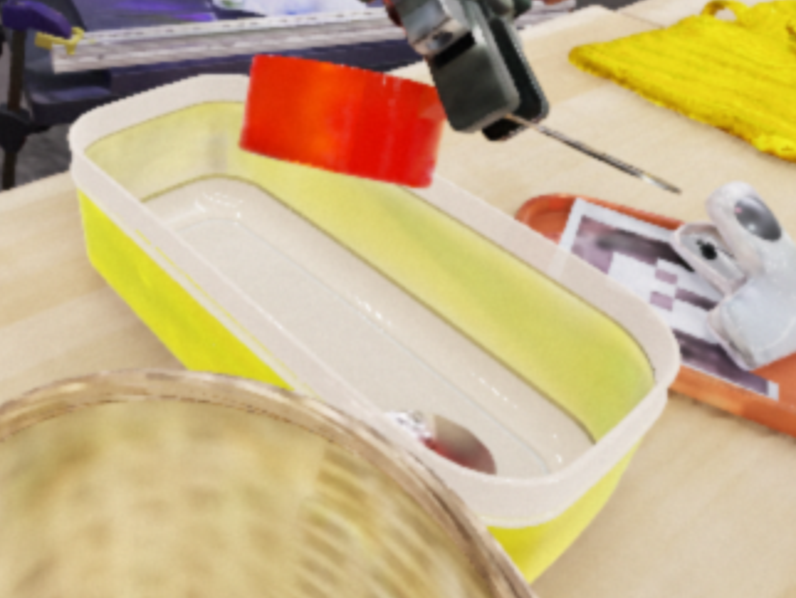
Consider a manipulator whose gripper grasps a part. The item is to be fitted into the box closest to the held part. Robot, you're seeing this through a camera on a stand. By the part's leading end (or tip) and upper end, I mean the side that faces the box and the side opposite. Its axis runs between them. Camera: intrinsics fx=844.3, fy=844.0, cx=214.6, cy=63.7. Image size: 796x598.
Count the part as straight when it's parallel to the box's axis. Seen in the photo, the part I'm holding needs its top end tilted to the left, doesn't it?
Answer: Yes
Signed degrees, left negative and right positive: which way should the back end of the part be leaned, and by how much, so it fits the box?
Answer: -4.0°
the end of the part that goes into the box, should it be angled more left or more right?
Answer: right
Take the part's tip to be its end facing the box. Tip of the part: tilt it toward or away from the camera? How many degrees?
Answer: Away, 30.2°
